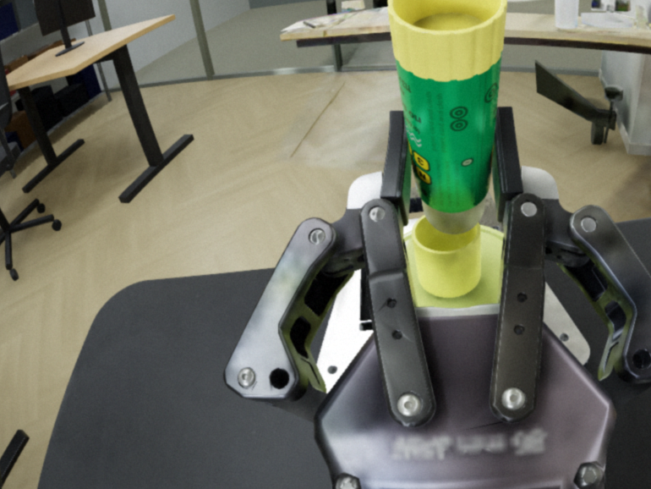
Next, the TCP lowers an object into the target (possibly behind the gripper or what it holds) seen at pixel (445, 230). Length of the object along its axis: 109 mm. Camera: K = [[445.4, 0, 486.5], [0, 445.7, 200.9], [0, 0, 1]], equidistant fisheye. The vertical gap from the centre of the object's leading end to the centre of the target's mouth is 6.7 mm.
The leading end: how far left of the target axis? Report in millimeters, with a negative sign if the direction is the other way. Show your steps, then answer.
Leading end at (454, 210), target at (445, 230)
Gap along the axis ≈ 6.7 mm
Pushed straight in, it lands at (454, 221)
Its miss has a component of 9.3 px right
Scale that way ≈ 2.23 px/mm
Offset = 9.3 / 2.23 = 4.2 mm
Answer: -4.2

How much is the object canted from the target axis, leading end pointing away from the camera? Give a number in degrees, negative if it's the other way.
+23

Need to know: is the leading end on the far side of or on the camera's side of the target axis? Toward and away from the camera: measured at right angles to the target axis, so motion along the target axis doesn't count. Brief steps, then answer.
Leading end at (454, 210), target at (445, 230)
Gap along the axis ≈ 6.7 mm
Pushed straight in, it lands at (454, 221)
Its miss has a component of 7.8 px away from the camera
Scale that way ≈ 1.42 px/mm
Offset = 7.8 / 1.42 = 5.5 mm
Answer: Far side

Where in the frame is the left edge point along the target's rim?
(414, 232)

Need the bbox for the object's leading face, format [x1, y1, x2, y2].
[426, 186, 481, 235]

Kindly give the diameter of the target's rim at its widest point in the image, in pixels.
62 px

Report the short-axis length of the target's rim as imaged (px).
40 px

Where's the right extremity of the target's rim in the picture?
(477, 228)

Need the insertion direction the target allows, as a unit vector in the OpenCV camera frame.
[0.00, 0.80, 0.60]

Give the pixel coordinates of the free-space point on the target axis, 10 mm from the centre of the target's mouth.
(444, 212)

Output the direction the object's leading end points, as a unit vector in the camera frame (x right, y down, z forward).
[-0.04, 0.50, 0.86]

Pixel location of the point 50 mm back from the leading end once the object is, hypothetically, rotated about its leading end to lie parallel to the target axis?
(448, 106)

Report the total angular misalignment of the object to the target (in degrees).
23°
